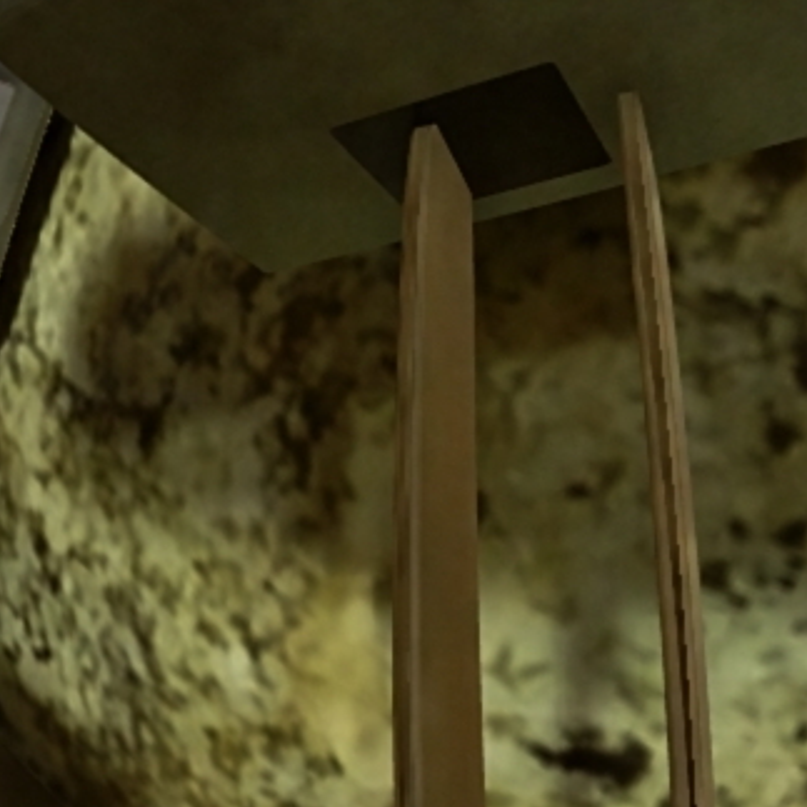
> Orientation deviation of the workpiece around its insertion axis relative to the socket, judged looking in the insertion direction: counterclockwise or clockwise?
clockwise
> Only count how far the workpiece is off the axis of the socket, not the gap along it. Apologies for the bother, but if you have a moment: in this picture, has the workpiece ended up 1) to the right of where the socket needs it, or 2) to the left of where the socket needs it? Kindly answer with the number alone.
1
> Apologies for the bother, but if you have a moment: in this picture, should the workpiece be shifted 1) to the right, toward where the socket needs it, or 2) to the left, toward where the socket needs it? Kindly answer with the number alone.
2
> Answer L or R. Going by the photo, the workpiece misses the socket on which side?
R
